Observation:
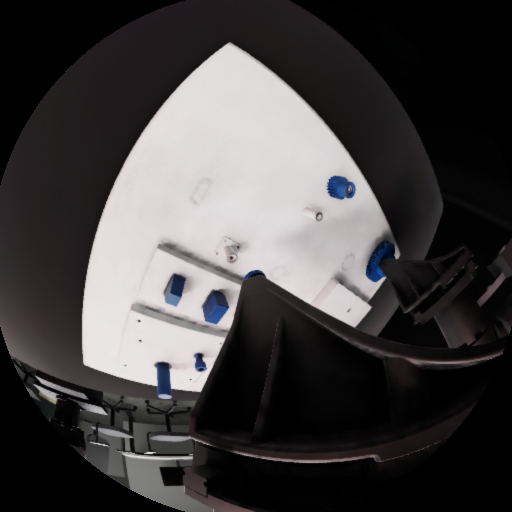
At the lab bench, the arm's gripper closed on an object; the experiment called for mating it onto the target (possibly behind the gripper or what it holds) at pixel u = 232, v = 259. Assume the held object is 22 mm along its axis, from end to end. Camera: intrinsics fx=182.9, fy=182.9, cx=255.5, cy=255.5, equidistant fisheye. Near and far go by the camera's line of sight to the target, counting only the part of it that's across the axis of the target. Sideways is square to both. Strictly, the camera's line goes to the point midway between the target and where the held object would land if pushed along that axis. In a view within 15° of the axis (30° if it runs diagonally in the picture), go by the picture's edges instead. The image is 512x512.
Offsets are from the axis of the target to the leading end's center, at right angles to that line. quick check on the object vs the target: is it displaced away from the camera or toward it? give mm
away from the camera, 3 mm
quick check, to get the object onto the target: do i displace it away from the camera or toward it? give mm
toward the camera, 3 mm
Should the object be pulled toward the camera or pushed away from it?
pulled
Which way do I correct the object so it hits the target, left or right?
left
